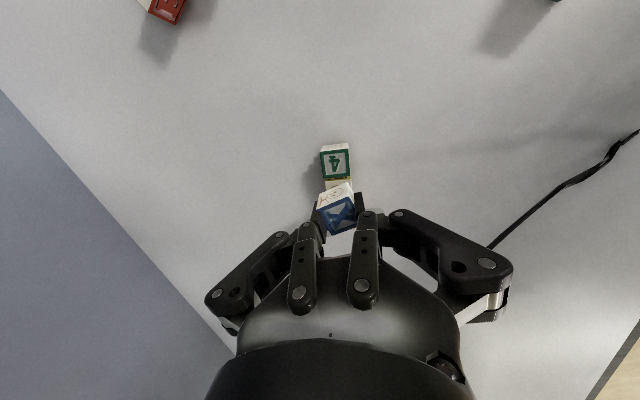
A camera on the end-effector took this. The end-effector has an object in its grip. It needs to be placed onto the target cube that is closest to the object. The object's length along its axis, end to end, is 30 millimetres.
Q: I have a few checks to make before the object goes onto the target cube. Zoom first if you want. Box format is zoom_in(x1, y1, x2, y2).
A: zoom_in(290, 130, 390, 230)
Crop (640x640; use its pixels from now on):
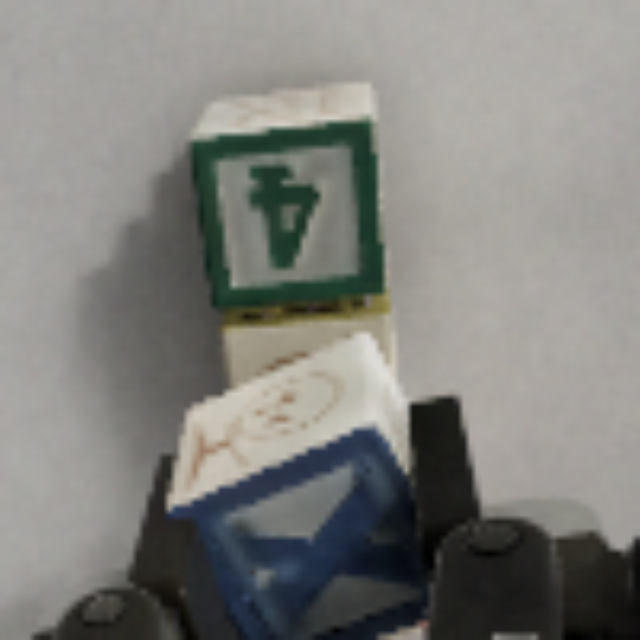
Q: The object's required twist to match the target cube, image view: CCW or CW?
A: CW
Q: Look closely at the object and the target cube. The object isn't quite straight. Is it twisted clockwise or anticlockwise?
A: anticlockwise
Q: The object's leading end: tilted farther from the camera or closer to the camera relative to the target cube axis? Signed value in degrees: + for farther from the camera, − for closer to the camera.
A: -0.6
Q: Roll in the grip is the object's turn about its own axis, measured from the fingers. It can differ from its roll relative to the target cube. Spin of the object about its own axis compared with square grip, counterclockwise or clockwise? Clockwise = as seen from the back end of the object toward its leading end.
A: Counterclockwise
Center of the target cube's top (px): (308, 362)
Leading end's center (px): (318, 450)
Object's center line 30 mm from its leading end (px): (317, 559)
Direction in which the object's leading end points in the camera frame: [0.10, -0.46, 0.88]
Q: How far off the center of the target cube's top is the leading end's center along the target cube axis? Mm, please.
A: Hard to tell at this size: about 27 to 49 mm. A closer look would settle it.
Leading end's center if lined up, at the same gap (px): (303, 448)
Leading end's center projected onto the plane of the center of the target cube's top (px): (322, 363)
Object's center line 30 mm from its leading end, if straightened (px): (314, 557)
